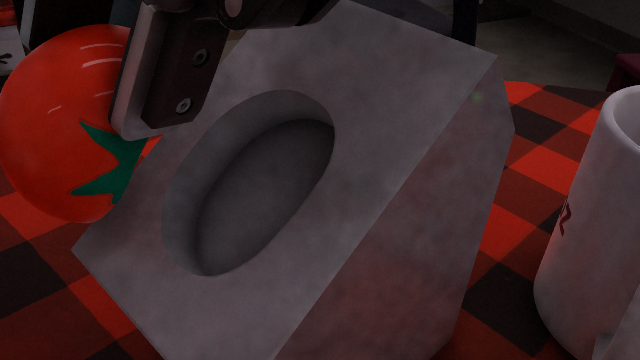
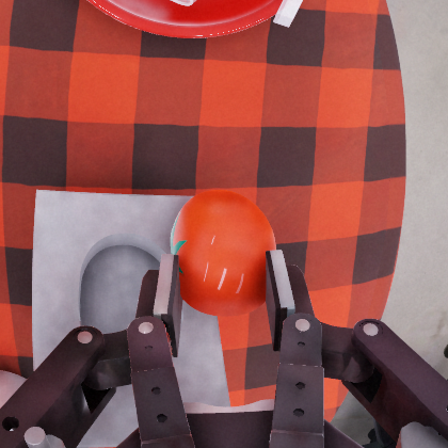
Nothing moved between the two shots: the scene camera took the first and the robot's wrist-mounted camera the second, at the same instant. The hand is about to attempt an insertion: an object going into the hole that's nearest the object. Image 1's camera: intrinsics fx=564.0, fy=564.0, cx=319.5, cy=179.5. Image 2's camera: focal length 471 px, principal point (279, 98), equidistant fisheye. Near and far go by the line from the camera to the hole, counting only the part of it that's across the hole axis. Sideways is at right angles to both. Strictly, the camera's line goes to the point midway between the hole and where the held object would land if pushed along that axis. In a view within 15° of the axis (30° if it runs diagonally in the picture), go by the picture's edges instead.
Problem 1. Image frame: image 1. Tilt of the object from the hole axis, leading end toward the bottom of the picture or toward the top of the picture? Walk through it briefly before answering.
Leading end at (103, 125)
20 mm back along its center line: (37, 114)
If it were straight, that would be at (50, 89)
The difference has a component of 28.0 px toward the bottom of the picture
At about 3.76 px/mm, that's 28.0 / 3.76 = 7.4 mm
Its tail end leans asin(7.4 / 20) = 22° that way, so its leading end points toward the top of the picture
Answer: up
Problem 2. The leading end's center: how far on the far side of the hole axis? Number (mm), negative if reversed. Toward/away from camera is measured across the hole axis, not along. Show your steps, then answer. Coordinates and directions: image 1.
Image 1: leading end at (103, 125), hole at (241, 176)
Image 2: leading end at (221, 258), hole at (130, 298)
Let g be the gap along the axis, d the offset away from image 1's camera, and s the offset downward in image 1
s ≈ 12.3 mm
In image 1 it looks 41.1 mm out along the axis: 0.66 g + 0.75 d - 0.04 s = 41.1
In image 2 it looks 30.9 mm across the axis (right is positive): 0.93 d - 0.37 s = 30.9
Solving: g = 19.7 mm, d = 38.1 mm
Answer: 38.1
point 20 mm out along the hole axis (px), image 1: (202, 144)
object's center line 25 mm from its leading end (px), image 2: (231, 218)
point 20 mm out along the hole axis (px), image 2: (134, 288)
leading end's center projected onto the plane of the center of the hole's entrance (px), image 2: (211, 270)
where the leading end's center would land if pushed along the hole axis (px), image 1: (145, 155)
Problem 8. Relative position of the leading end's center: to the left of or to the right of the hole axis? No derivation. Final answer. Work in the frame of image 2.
right
